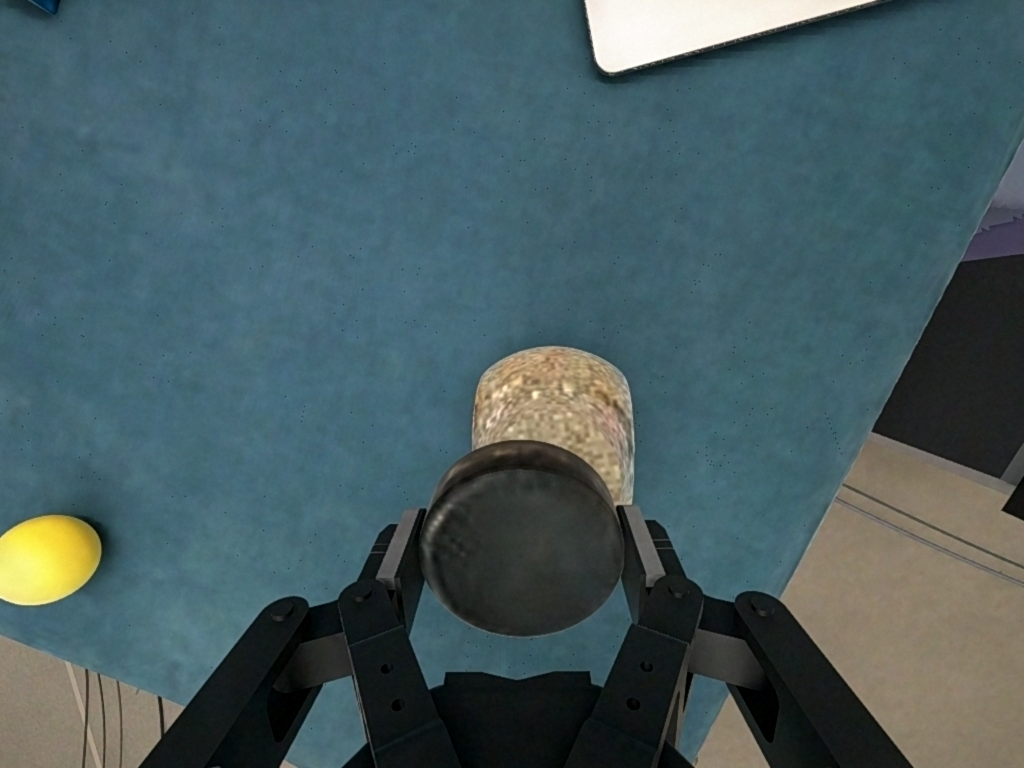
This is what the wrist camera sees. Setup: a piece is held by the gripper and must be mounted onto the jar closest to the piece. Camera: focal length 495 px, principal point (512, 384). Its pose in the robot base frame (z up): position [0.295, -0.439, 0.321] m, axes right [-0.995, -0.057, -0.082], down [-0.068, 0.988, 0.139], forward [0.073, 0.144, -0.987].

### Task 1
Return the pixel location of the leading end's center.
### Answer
(521, 523)

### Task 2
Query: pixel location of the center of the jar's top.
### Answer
(551, 482)

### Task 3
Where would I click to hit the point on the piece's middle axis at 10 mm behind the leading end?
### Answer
(521, 541)

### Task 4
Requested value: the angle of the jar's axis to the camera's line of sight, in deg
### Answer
19.2°

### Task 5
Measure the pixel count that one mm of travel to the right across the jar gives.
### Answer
2.6

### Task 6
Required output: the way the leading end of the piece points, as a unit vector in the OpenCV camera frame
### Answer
[0.03, -0.33, 0.94]

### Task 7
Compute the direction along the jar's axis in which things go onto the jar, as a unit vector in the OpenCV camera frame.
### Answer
[0.08, -0.14, 0.99]

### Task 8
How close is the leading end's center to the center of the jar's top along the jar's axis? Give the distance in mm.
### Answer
22.2 mm

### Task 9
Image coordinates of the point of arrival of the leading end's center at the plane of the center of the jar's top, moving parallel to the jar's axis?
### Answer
(525, 500)

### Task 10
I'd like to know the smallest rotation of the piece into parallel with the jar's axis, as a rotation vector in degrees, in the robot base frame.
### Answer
[11, 4, 0]

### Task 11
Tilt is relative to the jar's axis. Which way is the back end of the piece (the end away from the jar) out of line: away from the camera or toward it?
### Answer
Away from the camera

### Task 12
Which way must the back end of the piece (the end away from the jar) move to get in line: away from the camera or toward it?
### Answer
Toward it

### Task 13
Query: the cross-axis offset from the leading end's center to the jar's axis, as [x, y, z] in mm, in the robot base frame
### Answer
[-10.0, -8.2, 0.0]

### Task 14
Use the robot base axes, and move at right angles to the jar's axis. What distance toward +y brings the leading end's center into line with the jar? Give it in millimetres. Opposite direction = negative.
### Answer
-8.2

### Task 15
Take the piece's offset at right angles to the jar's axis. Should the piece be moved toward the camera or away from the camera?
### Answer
toward the camera

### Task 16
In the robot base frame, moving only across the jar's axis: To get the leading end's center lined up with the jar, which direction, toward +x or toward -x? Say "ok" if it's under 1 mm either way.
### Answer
-x

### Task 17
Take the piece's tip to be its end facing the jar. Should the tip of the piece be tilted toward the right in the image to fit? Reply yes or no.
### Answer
yes
